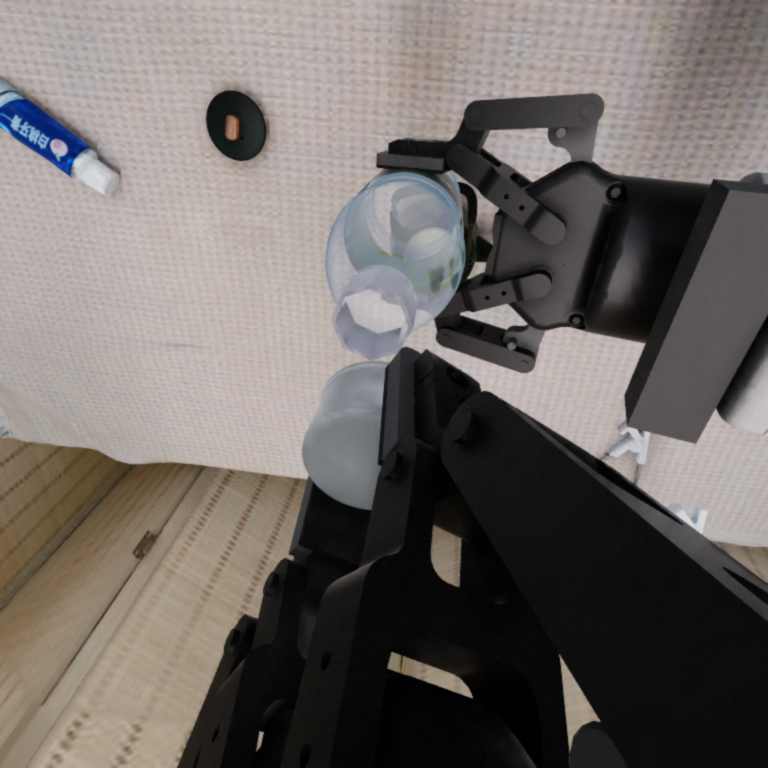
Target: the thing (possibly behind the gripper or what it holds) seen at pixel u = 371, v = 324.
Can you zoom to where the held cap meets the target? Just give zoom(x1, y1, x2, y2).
zoom(250, 190, 540, 480)
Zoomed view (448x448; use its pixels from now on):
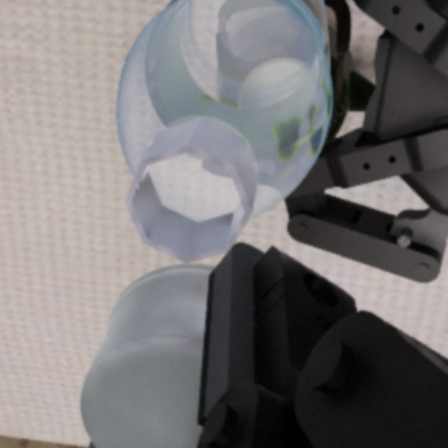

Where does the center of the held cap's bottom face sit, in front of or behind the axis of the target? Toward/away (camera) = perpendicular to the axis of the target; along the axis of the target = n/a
Behind

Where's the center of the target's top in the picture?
(187, 207)

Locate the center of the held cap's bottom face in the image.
(200, 345)

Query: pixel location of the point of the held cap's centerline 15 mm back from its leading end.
(184, 398)

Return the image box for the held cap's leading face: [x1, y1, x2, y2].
[108, 262, 294, 416]

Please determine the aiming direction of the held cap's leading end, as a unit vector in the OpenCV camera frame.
[0.16, -0.53, 0.83]

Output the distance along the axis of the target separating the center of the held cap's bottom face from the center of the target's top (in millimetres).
31.5

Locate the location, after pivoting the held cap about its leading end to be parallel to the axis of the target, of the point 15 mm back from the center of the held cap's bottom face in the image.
(187, 399)

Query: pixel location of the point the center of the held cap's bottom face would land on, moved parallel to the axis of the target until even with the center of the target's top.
(219, 260)
